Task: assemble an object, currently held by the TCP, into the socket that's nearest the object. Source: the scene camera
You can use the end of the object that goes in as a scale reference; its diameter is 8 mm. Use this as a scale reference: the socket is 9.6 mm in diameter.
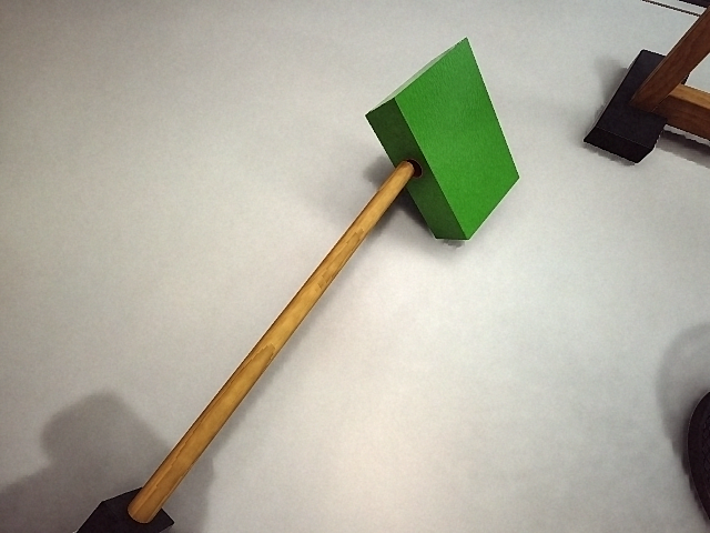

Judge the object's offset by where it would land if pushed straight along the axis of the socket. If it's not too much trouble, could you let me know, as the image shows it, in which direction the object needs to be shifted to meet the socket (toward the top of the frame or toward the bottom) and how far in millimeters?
Toward the bottom of the frame, 2 mm
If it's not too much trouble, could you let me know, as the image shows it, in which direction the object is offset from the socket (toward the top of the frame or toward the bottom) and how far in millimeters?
Toward the top of the frame, 2 mm
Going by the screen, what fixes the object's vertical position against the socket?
Bring it lower
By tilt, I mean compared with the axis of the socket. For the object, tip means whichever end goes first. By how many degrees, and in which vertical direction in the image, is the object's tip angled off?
7° up
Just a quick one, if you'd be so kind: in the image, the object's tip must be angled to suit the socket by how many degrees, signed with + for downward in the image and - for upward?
+7°
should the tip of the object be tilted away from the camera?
no
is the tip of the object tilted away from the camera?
yes
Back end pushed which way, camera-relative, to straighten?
Away from the camera.
